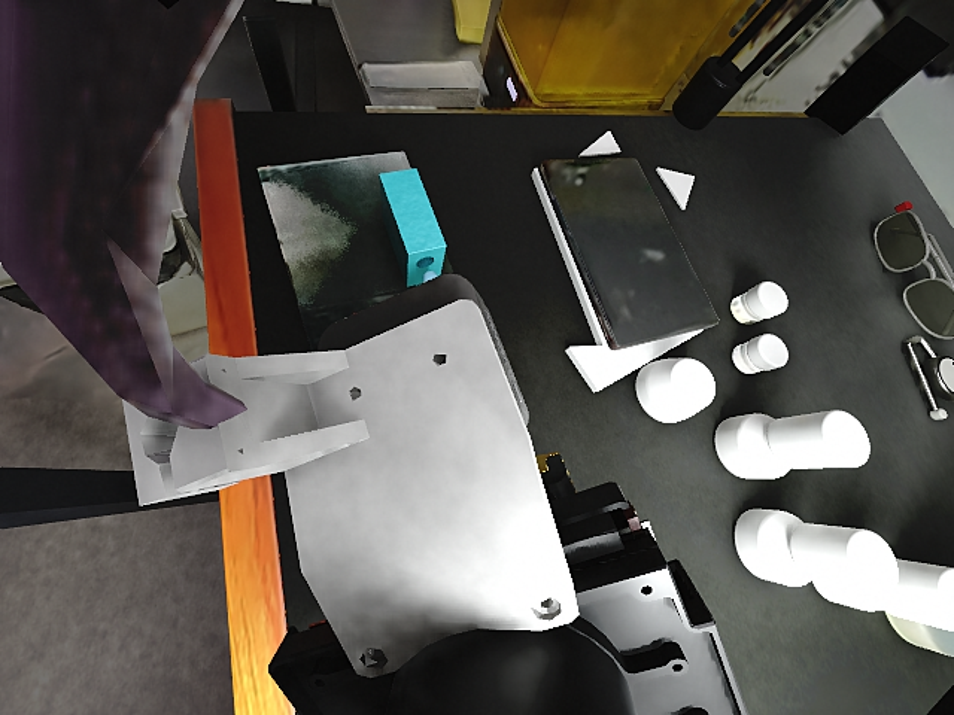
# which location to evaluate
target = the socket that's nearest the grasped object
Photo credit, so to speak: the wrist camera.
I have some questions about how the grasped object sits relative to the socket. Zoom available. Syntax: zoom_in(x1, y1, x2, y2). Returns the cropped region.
zoom_in(330, 170, 480, 320)
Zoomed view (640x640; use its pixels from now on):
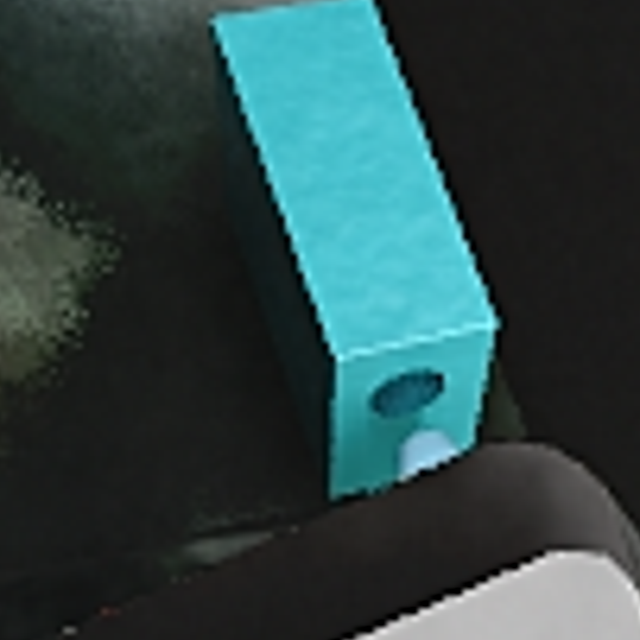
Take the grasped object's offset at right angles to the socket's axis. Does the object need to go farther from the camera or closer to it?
Farther from the camera, by 3.1 mm.
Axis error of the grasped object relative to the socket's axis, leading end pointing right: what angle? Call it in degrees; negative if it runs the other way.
0
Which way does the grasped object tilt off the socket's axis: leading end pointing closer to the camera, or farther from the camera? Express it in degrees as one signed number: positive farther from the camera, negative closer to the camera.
-2
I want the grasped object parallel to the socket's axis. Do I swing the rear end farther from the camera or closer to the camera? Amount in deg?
2 degrees closer
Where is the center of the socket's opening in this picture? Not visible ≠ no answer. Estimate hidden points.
[407, 393]
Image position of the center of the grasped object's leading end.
[422, 445]
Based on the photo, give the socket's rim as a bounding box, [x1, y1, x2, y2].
[368, 369, 446, 416]
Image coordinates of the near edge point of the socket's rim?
[400, 374]
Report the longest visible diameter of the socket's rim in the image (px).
81
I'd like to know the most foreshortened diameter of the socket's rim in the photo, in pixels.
40
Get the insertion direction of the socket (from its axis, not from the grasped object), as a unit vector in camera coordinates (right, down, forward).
[-0.35, -0.91, 0.21]
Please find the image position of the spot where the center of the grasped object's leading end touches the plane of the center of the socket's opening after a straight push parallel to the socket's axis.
[399, 383]
